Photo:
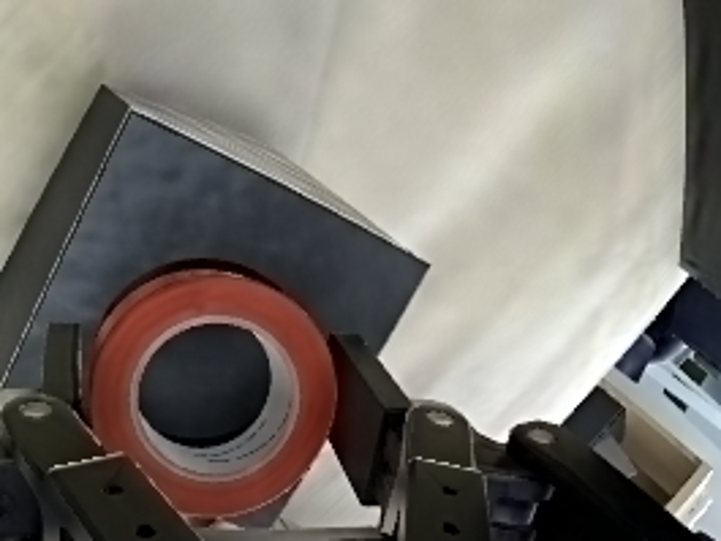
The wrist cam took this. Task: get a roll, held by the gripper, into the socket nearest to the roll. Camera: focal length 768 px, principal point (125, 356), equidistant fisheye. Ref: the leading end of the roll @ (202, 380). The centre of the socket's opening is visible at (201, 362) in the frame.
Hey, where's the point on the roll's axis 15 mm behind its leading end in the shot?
(212, 394)
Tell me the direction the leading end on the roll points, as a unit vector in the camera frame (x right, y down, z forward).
[-0.05, -0.17, 0.98]
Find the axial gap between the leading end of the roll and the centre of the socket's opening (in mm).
13.9 mm
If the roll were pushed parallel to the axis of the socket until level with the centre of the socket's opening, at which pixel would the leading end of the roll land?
(197, 359)
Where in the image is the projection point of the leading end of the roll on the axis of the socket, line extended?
(206, 383)
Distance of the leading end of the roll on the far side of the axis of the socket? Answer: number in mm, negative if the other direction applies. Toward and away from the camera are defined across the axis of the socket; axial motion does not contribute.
-1.1
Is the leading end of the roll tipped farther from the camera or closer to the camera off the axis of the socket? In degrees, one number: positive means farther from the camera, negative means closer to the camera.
9
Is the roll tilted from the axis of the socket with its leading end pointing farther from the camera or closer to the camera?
Farther
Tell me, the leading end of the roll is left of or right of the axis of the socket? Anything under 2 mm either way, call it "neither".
neither
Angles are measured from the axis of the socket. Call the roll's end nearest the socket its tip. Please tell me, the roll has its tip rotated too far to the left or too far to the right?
Too far to the left.
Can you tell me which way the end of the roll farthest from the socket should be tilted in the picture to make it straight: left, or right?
Left
